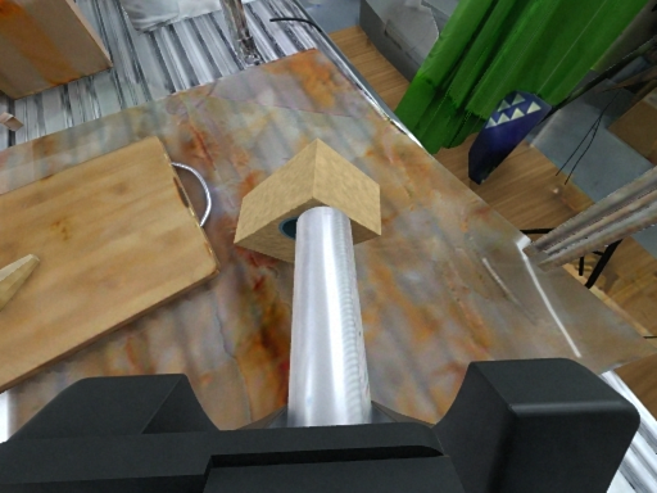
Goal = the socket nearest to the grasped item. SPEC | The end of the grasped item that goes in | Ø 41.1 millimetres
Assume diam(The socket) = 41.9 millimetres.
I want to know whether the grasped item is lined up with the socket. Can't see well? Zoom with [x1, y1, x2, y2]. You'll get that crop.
[200, 100, 500, 400]
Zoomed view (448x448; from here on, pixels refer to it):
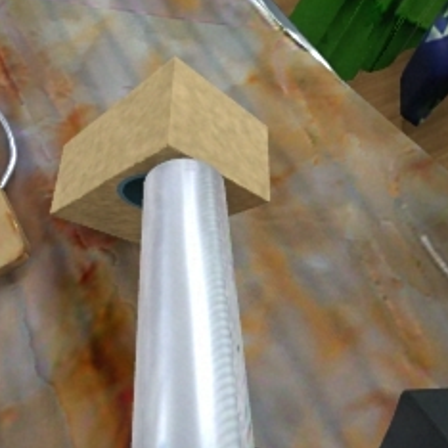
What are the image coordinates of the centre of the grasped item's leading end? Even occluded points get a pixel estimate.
[184, 185]
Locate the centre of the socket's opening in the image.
[159, 194]
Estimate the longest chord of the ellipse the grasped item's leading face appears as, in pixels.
80 px
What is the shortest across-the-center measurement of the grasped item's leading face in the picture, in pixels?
52 px
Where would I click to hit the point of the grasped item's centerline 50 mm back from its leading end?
[187, 271]
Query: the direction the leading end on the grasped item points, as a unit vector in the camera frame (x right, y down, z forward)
[-0.04, -0.81, 0.58]
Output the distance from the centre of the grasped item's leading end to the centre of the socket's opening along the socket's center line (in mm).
6.5 mm
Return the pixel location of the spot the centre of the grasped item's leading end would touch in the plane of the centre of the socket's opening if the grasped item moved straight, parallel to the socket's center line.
[184, 174]
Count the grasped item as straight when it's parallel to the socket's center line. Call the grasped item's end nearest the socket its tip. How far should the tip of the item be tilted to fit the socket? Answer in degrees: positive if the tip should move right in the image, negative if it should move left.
+4°
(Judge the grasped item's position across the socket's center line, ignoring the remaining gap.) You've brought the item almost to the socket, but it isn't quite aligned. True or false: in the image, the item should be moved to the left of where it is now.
True
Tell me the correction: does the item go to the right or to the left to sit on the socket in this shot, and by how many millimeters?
To the left, 13.2 millimeters
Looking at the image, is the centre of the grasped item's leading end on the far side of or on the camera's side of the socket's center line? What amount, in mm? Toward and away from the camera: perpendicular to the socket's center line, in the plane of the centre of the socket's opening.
Can't tell exactly from this view: probably between 28.0 mm to the camera's side and 18.0 mm to the camera's side. A closer look or another angle would help.
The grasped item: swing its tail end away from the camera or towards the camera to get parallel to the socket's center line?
away
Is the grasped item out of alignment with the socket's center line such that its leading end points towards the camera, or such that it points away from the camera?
away
